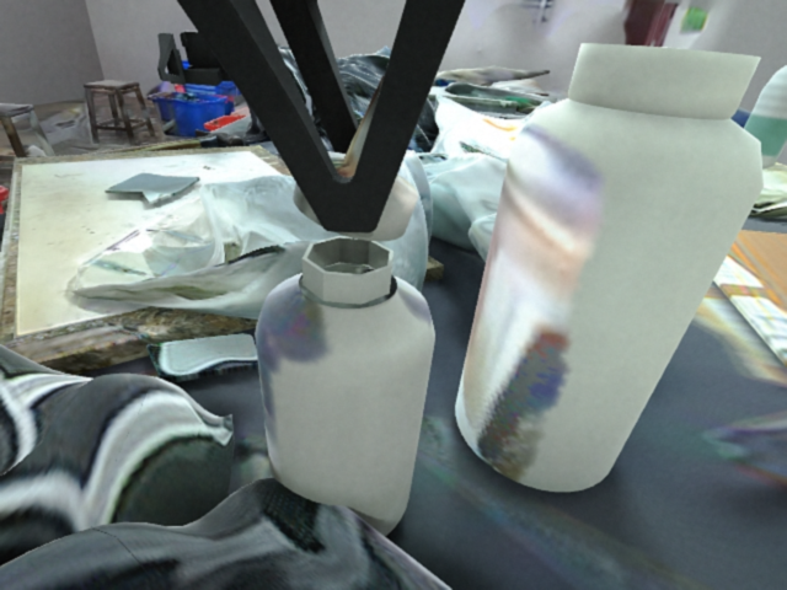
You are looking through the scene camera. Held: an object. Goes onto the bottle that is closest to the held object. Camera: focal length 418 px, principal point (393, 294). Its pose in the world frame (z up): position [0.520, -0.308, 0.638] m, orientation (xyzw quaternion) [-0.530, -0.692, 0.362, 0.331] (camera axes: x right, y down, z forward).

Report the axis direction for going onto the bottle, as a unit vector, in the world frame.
[0.00, 0.00, -1.00]

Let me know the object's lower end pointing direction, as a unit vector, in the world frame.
[0.03, -0.25, -0.97]

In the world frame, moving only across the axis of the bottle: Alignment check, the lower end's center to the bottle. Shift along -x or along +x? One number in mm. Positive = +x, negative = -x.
0.5

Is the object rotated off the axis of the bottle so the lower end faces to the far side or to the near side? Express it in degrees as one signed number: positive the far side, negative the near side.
2

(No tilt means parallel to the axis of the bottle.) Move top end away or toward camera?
away

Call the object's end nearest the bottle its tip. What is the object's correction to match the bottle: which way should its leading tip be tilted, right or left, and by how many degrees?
Right, 14 degrees

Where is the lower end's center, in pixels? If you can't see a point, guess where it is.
(350, 213)

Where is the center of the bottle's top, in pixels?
(349, 254)

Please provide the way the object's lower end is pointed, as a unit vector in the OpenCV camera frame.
[-0.32, 0.80, 0.51]

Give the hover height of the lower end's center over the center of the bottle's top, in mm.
14.3 mm

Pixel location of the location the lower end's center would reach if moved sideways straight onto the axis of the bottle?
(350, 214)

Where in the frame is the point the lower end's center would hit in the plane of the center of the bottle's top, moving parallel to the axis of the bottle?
(349, 253)
